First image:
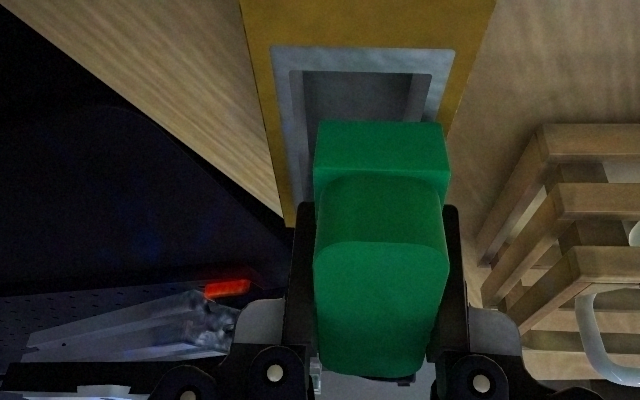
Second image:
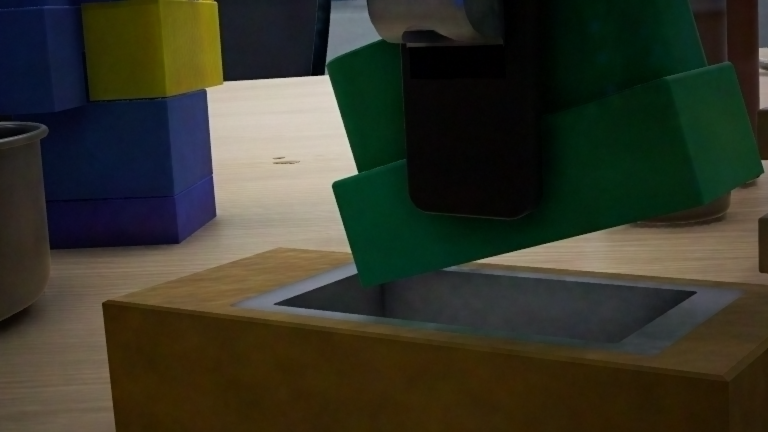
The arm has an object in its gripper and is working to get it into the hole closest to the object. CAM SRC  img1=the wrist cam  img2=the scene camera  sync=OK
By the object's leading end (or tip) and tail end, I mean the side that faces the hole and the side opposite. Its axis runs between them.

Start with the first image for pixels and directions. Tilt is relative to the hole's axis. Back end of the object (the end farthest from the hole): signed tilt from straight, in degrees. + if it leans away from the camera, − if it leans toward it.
-15.4°
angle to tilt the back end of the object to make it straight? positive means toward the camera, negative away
-15.4°
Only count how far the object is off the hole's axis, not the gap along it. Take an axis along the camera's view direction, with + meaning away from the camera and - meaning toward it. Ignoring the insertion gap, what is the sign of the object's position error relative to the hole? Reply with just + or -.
+
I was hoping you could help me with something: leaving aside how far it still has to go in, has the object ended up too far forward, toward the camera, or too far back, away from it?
back
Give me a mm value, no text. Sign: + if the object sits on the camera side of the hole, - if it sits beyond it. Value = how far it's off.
-12.3
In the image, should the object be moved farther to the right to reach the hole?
No
